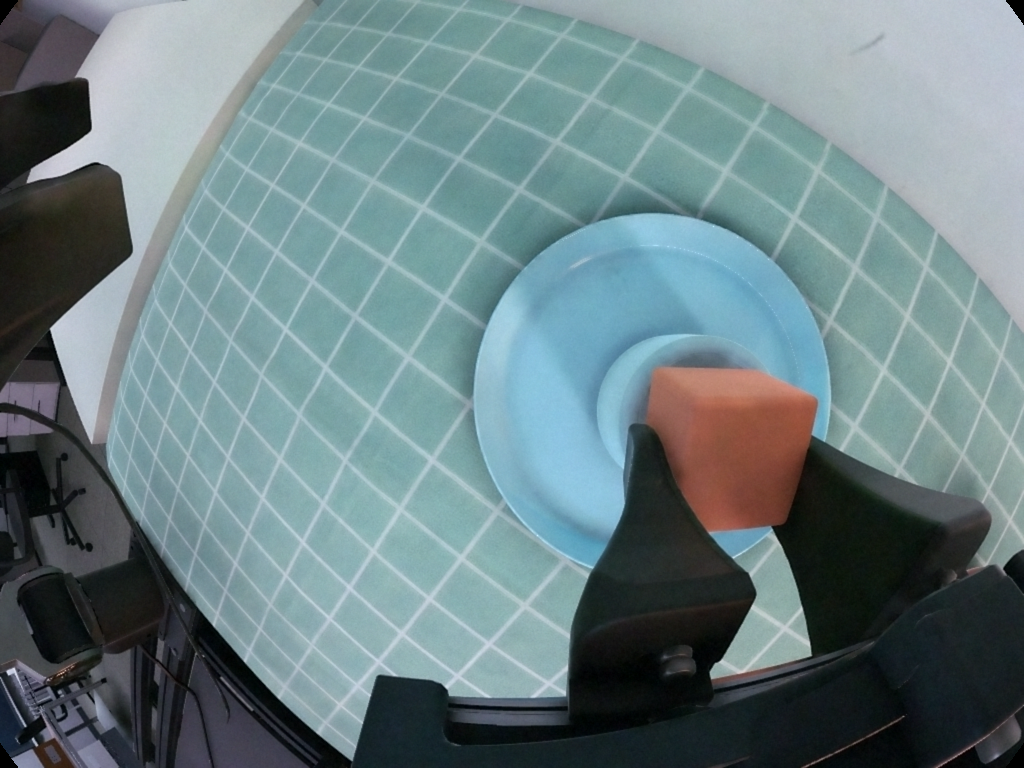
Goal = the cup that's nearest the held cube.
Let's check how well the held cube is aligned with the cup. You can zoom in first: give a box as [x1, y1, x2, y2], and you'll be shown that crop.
[510, 290, 820, 600]
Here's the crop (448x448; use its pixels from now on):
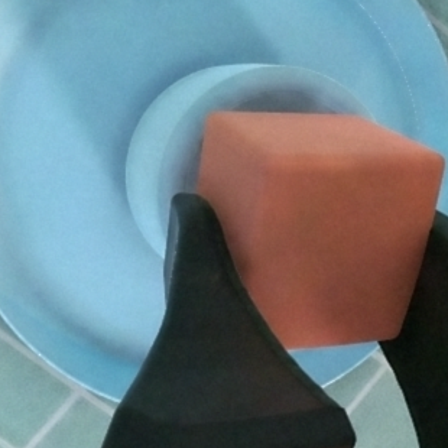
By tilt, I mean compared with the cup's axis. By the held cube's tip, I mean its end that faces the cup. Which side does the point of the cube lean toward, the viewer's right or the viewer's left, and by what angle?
The viewer's left, 9°
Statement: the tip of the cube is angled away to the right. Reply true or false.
false
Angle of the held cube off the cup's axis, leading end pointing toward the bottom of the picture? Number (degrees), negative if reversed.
-14
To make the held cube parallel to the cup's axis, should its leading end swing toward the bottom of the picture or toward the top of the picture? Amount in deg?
14° down
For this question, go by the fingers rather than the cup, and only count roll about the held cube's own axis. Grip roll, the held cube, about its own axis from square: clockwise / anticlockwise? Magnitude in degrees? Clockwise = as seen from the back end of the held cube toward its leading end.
5° clockwise
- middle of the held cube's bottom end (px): x=275, y=195
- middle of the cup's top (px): x=282, y=193
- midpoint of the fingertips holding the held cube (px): x=276, y=220
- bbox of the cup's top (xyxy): [160, 67, 394, 314]
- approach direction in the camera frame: [0.23, 0.01, 0.97]
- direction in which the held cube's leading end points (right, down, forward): [0.06, -0.24, 0.97]
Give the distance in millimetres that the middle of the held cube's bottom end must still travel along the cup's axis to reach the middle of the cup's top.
Unclear when looking along the axis: roughly 0 to 14 mm. A side view would help.
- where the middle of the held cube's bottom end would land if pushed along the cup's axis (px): x=266, y=191
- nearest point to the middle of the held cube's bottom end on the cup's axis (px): x=291, y=196
